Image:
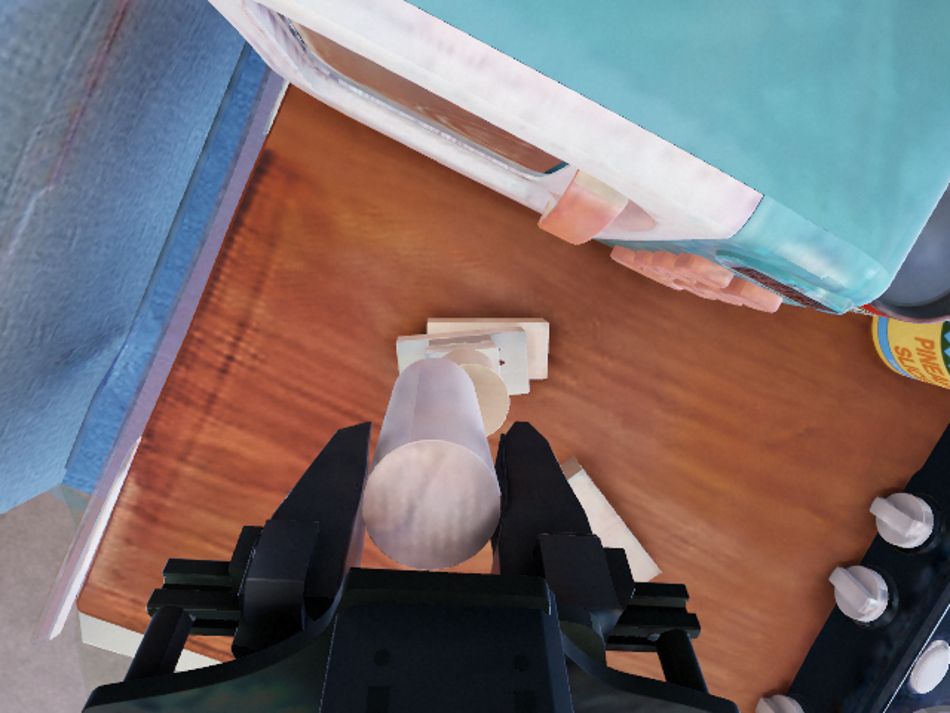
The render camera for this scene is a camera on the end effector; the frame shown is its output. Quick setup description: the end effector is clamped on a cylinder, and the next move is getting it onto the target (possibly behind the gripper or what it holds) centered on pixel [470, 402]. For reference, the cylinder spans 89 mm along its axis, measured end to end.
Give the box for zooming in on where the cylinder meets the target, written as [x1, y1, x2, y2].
[270, 300, 540, 570]
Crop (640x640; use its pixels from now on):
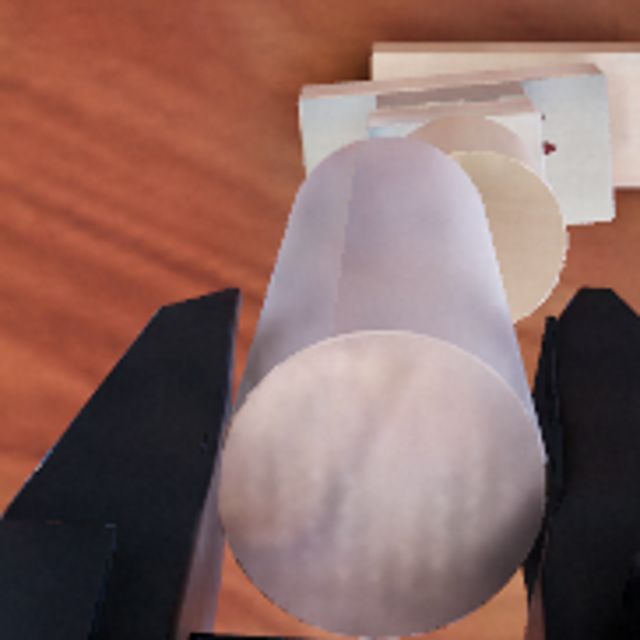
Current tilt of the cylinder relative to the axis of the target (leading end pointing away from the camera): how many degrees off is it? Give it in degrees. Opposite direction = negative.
1
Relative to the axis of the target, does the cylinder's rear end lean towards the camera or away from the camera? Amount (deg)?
1° towards
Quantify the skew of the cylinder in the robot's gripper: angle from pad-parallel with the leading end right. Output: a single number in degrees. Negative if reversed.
1
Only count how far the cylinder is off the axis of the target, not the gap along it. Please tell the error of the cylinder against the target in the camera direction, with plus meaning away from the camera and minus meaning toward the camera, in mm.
-5 mm
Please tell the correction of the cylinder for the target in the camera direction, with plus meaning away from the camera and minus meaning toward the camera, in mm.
+5 mm
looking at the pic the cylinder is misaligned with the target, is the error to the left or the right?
to the left
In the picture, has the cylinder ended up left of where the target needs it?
Yes
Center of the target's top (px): (473, 243)
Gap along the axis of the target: 4 mm
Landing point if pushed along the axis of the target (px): (388, 225)
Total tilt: 1°
